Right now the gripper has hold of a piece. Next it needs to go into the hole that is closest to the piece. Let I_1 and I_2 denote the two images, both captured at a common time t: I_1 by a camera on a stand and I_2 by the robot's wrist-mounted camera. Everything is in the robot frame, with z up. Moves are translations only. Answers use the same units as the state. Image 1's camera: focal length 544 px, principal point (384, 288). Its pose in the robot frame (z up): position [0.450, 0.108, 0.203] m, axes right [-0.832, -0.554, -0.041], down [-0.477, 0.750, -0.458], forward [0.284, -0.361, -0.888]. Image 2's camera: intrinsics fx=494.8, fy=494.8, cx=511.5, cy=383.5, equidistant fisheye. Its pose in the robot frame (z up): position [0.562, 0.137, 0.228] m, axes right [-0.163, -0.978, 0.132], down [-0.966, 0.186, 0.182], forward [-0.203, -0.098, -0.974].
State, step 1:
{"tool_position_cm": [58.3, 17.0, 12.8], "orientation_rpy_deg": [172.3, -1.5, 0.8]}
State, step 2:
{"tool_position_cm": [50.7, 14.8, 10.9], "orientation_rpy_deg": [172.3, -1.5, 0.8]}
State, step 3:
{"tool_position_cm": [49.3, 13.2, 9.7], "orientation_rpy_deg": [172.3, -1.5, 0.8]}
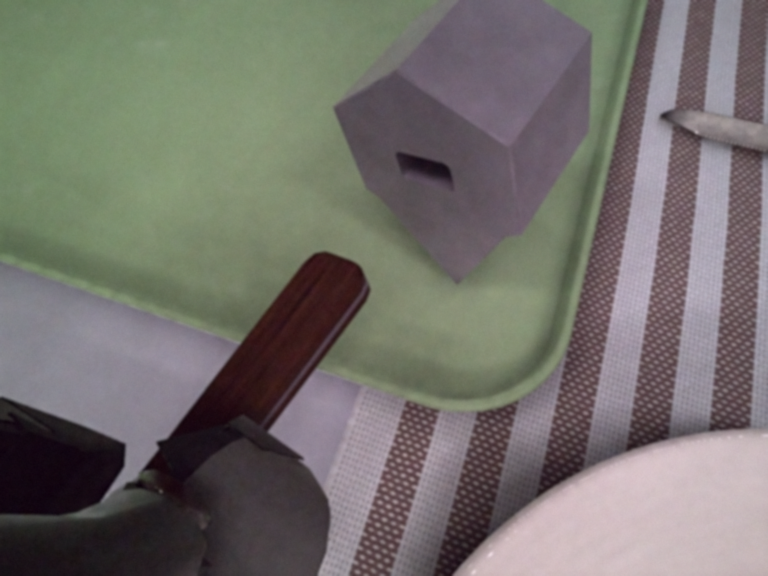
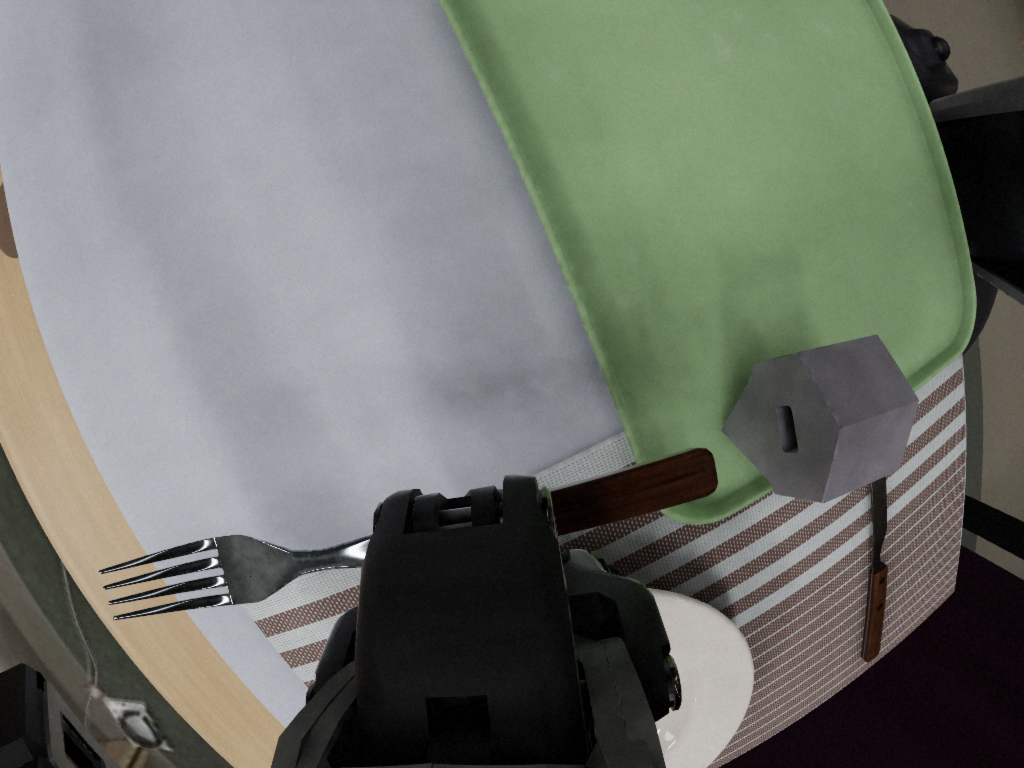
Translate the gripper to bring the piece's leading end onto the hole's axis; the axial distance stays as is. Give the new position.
[49.5, 13.2, 8.9]

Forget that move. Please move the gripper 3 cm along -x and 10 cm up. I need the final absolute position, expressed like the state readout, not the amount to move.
[46.3, 13.2, 19.7]
